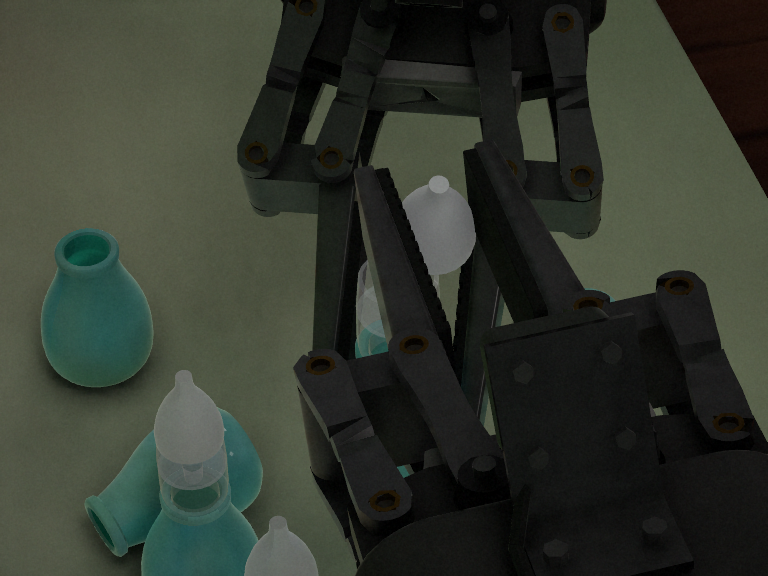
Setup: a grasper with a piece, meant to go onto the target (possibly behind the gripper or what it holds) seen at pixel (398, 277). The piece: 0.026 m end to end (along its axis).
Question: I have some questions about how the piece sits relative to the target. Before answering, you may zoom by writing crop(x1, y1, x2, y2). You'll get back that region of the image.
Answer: crop(310, 60, 590, 340)
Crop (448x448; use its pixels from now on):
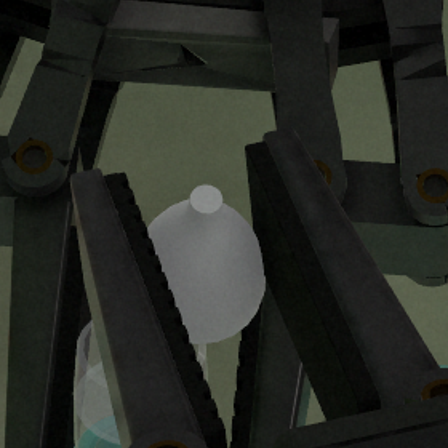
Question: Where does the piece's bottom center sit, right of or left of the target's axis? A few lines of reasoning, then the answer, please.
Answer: Bottom at x=197, y=285, target at x=141, y=347
Gap along the axis ≈ 9.5 mm
Pushed straight on, it lands at x=196, y=331
Its miss has a component of 55.4 px right
Scale that way ≈ 6.77 px/mm
Offset = 55.4 / 6.77 = 8.2 mm
Final answer: Right
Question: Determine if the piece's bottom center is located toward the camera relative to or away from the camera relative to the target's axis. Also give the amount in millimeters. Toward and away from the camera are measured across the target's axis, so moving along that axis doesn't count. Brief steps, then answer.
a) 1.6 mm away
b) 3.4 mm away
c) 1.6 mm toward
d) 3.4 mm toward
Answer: Bottom at x=197, y=285, target at x=141, y=347
Gap along the axis ≈ 9.5 mm
Pushed straight on, it lands at x=196, y=331
Its miss has a component of 16.1 px away from the camera
Scale that way ≈ 4.76 px/mm
Offset = 16.1 / 4.76 = 3.4 mm
Final answer: b
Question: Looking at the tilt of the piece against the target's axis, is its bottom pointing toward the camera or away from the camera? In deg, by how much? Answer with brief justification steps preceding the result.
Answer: Bottom at x=197, y=285
20 mm back along its center line: x=204, y=219
If it were straight, that would be at x=198, y=184
The difference has a component of 29.9 px toward the camera
At about 4.78 px/mm, that's 29.9 / 4.78 = 6.3 mm
Its top leans asin(6.3 / 20) = 18° that way, so its bottom points away from the camera
Final answer: Away, 18 deg
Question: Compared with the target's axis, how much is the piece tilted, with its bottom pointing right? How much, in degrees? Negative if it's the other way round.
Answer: -3
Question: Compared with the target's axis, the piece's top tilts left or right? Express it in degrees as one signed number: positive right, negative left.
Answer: 3
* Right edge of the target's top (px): x=206, y=347
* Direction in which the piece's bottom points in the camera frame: [-0.03, 0.45, 0.89]
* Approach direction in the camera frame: [0.01, 0.71, 0.71]
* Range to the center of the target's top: 56.1 cm
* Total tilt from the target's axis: 18 deg
